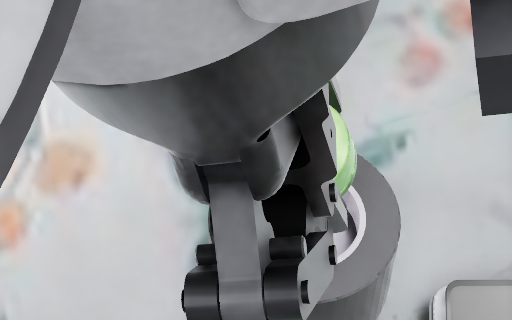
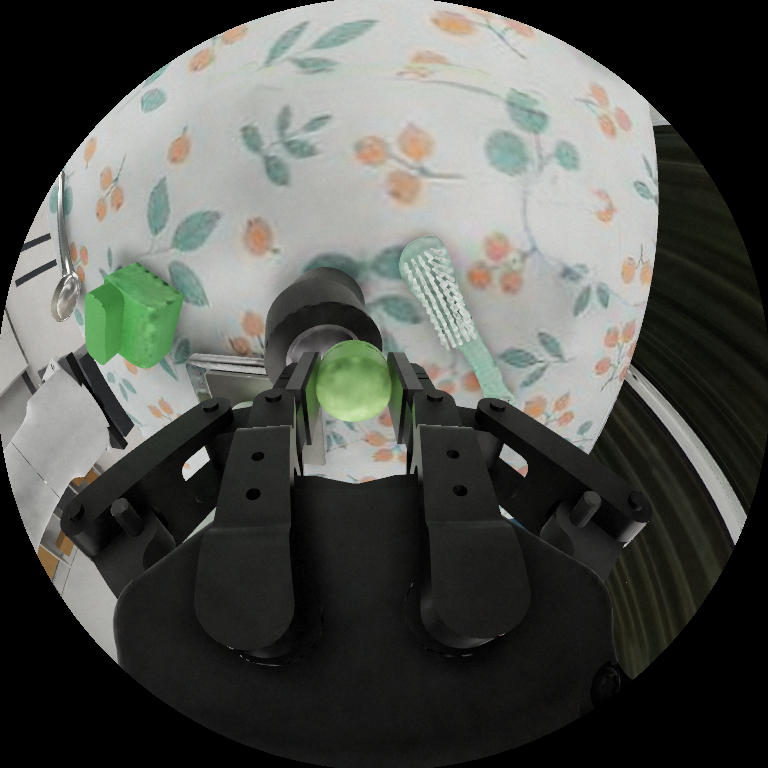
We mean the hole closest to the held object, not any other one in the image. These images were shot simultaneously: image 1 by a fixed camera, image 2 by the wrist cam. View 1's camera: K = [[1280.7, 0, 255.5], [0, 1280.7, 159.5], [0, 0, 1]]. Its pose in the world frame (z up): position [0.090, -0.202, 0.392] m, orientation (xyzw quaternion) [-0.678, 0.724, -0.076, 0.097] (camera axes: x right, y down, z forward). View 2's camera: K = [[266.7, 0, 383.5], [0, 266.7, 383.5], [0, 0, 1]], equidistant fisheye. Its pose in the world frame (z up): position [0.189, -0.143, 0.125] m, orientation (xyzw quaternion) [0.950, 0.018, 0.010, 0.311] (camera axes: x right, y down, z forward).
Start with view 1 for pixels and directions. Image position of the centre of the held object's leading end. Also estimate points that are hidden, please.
(305, 163)
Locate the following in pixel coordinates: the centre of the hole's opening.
(304, 216)
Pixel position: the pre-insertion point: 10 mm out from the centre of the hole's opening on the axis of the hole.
(306, 199)
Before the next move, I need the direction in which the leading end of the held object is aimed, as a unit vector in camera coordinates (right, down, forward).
[0.17, 0.32, 0.93]
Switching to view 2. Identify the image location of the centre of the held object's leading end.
(353, 372)
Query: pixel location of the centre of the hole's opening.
(325, 359)
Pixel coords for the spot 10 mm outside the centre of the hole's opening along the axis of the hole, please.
(328, 372)
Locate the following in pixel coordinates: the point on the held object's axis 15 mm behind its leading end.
(354, 389)
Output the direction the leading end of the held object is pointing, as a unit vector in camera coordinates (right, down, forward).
[-0.11, -0.48, 0.87]
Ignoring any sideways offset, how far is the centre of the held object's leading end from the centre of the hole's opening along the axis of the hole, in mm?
12.8 mm
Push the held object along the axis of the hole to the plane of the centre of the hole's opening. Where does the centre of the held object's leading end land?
(346, 356)
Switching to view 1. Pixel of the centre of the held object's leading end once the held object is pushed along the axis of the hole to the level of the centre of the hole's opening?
(303, 187)
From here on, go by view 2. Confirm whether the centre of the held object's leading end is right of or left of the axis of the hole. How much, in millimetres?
right, 10.1 mm
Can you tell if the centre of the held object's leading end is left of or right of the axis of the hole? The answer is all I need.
right
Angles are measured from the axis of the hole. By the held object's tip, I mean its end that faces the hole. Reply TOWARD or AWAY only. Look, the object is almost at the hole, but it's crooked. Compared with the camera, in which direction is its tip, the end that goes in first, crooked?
AWAY
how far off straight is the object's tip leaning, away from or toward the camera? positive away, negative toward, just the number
+14.7°
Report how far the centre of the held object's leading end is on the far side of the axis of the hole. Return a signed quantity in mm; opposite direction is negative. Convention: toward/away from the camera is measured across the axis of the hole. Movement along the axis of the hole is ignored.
2.8
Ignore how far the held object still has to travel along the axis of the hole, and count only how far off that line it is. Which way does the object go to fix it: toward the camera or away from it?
Toward the camera, 2.8 mm.
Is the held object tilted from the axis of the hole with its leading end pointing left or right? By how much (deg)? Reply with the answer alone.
right, 10.7°
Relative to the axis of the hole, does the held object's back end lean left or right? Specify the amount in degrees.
left, 10.7°
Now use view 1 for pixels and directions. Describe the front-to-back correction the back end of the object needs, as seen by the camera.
Leaning away from the camera
